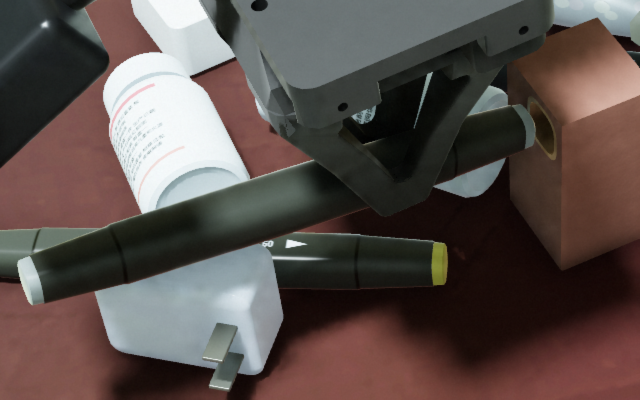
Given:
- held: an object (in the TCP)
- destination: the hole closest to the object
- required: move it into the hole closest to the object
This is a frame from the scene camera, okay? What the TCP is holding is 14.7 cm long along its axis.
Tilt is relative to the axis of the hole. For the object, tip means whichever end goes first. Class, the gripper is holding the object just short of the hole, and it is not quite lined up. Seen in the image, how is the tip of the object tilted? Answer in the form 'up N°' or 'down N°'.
down 4°

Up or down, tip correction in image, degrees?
Up 4°

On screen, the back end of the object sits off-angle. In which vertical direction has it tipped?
Up

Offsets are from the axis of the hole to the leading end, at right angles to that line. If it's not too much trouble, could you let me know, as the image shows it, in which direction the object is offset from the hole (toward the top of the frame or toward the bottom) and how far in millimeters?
Toward the top of the frame, 2 mm

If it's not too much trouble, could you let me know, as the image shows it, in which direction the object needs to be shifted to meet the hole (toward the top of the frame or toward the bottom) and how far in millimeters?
Toward the bottom of the frame, 2 mm

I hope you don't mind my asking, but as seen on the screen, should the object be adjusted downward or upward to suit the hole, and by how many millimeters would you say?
Downward, 2 mm

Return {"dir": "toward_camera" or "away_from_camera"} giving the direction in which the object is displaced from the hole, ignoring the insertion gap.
{"dir": "away_from_camera"}

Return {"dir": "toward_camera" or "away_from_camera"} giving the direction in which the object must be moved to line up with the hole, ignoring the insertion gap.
{"dir": "toward_camera"}

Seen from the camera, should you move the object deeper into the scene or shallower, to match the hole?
Shallower

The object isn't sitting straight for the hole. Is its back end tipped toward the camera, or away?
Toward
